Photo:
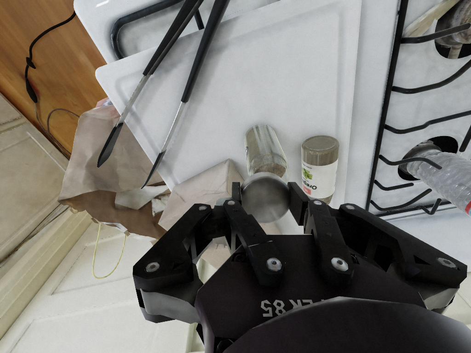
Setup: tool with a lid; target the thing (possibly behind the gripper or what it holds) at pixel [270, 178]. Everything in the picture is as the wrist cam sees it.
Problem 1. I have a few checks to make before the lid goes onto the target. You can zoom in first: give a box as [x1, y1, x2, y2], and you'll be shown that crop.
[230, 120, 340, 230]
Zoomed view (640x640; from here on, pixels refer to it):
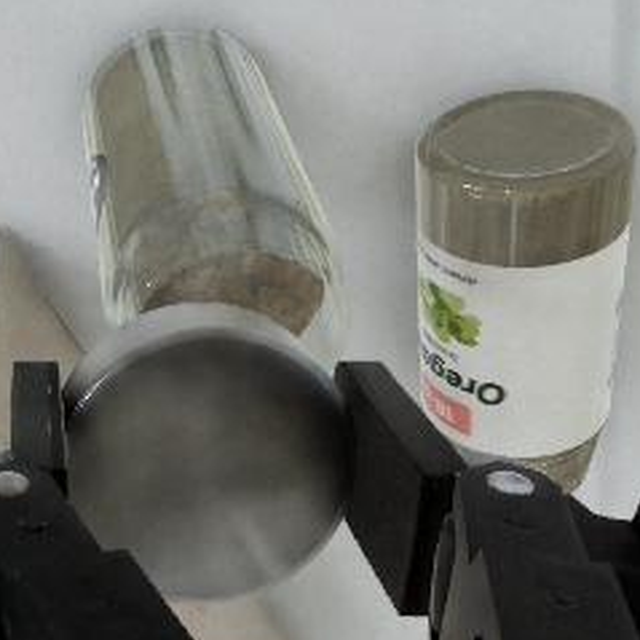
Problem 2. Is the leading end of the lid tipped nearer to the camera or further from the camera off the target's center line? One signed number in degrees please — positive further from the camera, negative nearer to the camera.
19
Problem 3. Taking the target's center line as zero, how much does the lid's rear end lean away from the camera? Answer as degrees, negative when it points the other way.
-19
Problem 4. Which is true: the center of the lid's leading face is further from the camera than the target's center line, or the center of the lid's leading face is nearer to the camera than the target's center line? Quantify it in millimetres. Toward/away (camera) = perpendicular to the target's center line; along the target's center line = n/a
0.5 mm further
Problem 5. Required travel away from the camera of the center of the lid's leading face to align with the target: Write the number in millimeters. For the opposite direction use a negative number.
-0.5
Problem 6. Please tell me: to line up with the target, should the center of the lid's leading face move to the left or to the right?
right
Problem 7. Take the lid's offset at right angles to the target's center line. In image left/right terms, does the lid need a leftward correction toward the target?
No
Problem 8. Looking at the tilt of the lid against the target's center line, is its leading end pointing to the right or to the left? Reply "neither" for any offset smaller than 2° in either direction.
left
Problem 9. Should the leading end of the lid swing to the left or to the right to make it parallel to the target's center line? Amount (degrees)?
6° right
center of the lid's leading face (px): (193, 439)
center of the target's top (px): (235, 339)
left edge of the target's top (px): (123, 364)
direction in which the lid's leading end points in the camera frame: [-0.03, -0.29, 0.96]
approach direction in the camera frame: [-0.02, -0.60, 0.80]
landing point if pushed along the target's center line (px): (176, 354)
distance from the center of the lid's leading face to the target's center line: 10.3 mm
